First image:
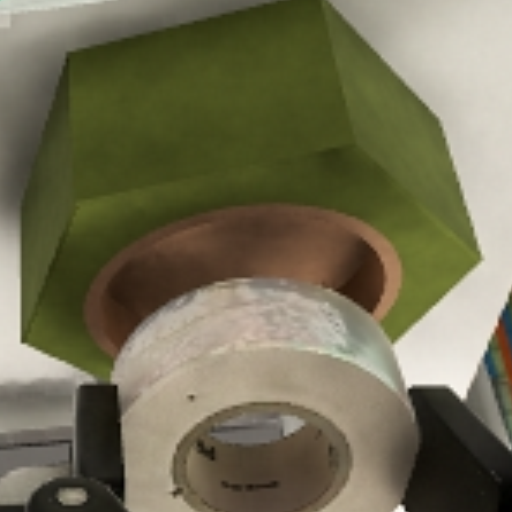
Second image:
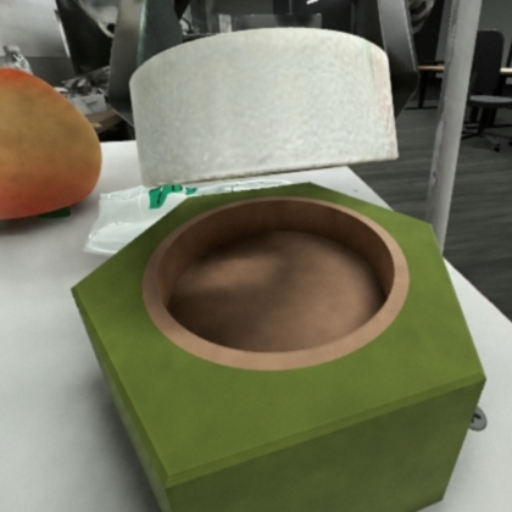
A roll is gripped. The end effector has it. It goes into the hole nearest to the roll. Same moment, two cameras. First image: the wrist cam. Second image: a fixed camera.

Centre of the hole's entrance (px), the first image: (240, 305)
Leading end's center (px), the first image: (251, 395)
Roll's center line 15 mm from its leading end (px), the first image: (258, 449)
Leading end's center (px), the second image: (272, 173)
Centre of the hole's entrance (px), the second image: (276, 250)
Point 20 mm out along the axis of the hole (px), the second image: (274, 177)
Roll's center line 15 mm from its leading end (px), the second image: (265, 108)
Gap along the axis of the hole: 20.9 mm
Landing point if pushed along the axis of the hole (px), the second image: (275, 249)
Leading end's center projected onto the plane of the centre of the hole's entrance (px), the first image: (238, 305)
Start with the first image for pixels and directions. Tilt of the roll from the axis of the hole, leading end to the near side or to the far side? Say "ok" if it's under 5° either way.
Far side
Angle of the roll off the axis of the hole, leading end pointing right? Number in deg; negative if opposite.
+0.6
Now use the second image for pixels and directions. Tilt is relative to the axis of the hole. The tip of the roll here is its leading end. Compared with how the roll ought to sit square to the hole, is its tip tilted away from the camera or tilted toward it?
Toward it
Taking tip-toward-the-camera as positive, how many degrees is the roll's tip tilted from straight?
21.9 degrees
